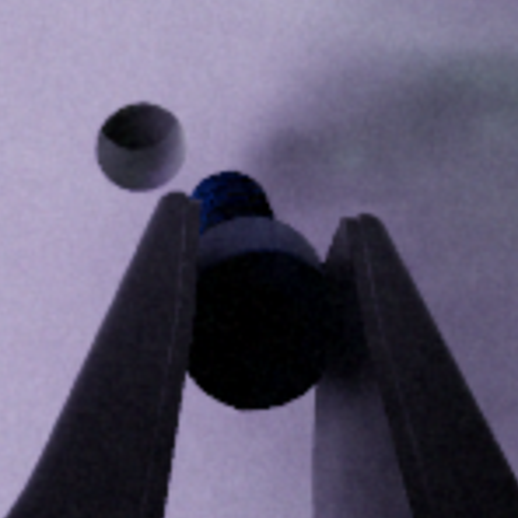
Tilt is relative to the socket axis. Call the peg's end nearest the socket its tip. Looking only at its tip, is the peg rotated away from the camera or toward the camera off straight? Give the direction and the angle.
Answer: Away from the camera, 2°

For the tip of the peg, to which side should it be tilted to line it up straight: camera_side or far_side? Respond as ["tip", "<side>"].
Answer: ["tip", "camera_side"]

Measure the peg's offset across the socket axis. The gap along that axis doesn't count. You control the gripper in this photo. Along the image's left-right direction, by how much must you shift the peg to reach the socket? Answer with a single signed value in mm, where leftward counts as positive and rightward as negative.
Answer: +7 mm

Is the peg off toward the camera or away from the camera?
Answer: away from the camera
